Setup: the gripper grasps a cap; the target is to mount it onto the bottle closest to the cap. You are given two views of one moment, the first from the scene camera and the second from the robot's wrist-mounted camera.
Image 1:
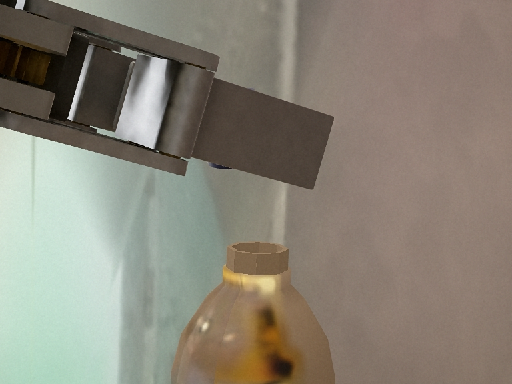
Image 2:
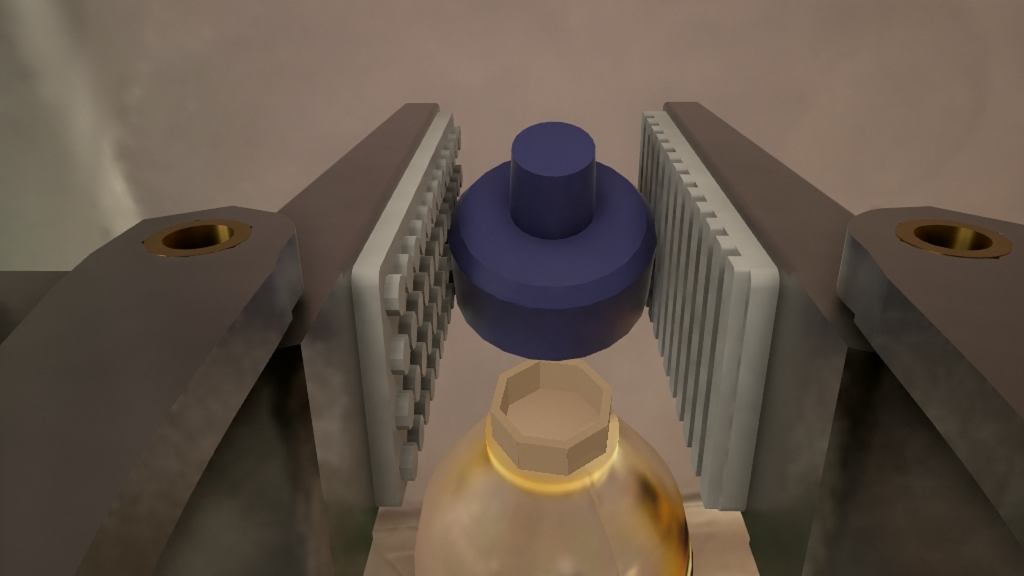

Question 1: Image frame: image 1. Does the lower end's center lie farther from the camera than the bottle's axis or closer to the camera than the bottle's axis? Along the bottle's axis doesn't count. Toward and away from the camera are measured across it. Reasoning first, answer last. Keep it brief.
Image 1: lower end at [247, 159], bottle at [257, 247]
Image 2: lower end at [551, 280], bottle at [552, 398]
Let g be the gap along the axis, d the offset away from image 1's camera, and s the offset to the right in image 1
s ≈ -4.5 mm
In image 1 it looks 27.7 mm out along the axis: 0.98 g + 0.21 d = 27.7
In image 2 it looks -0.1 mm across the axis (right is positive): -0.87 d + 0.49 s = -0.1
Solving: g = 28.8 mm, d = -2.4 mm
Answer: Closer
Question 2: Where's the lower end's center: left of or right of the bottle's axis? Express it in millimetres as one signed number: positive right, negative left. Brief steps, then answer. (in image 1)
Lower end at [247, 159], bottle at [257, 247]
Gap along the axis ≈ 28.8 mm
Pushed straight on, it lands at [243, 248]
Its miss has a component of 14.1 px left
Scale that way ≈ 3.12 px/mm
Offset = 14.1 / 3.12 = 4.5 mm
Answer: -4.5
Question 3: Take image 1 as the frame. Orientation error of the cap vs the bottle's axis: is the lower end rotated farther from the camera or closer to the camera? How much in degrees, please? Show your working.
If it were straight, the cap would be seen about 82° from end-on
It's seen about 77° from end-on
Its tail end leans 82 - 77 = 5° closer to the camera, so its lower end points farther from the camera
Answer: 5 deg farther
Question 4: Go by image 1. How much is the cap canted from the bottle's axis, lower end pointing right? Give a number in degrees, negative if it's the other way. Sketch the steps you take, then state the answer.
Lower end at [247, 159]
10 mm back along its center line: [243, 128]
If it were straight, that would be at [248, 127]
The difference has a component of 4.4 px left
At about 3.19 px/mm, that's 4.4 / 3.19 = 1.4 mm
Its tail end leans asin(1.4 / 10) = 8° that way, so its lower end points right
Answer: 8
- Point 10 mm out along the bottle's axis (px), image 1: [259, 217]
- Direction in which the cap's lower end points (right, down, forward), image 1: [0.10, 0.96, 0.26]
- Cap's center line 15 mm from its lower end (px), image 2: [552, 195]
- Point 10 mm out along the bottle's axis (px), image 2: [552, 354]
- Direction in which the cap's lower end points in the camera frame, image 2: [0.03, 0.64, 0.77]
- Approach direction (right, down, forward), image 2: [0.04, 0.76, 0.65]
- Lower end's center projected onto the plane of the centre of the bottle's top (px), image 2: [551, 424]
